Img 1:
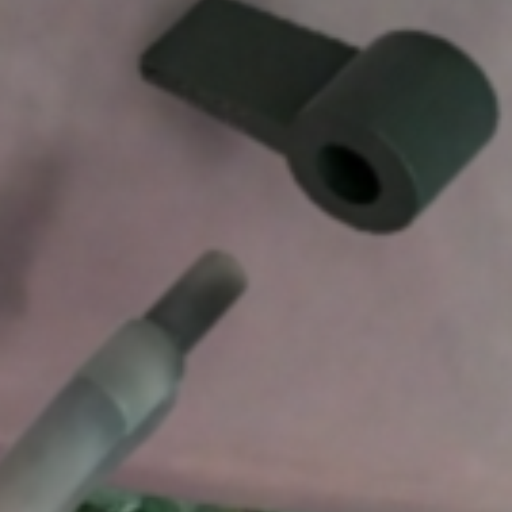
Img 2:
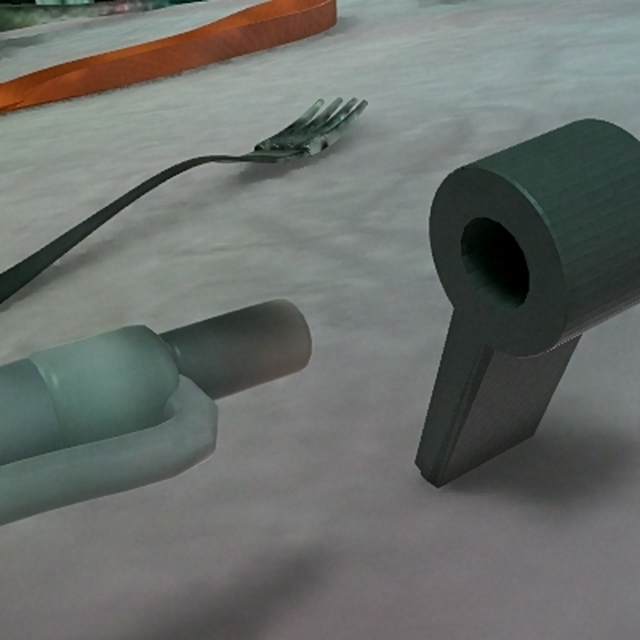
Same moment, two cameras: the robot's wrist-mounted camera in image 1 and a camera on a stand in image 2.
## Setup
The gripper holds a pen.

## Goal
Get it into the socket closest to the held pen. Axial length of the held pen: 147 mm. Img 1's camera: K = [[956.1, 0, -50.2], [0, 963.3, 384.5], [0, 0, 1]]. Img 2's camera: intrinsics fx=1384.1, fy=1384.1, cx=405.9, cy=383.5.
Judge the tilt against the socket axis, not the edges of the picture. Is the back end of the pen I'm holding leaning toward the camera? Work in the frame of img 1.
Yes.
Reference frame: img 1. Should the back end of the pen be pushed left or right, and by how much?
Left, 3°
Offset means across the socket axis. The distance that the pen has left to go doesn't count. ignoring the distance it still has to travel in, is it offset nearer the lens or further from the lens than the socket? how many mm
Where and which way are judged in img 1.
nearer the lens, 3.5 mm
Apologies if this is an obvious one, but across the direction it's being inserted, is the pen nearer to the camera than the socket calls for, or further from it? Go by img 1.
nearer
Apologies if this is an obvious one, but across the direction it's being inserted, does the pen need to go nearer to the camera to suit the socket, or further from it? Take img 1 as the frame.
further
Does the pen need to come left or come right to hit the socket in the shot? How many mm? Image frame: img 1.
Right, 3.9 mm
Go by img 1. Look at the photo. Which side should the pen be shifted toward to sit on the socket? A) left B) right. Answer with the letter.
B
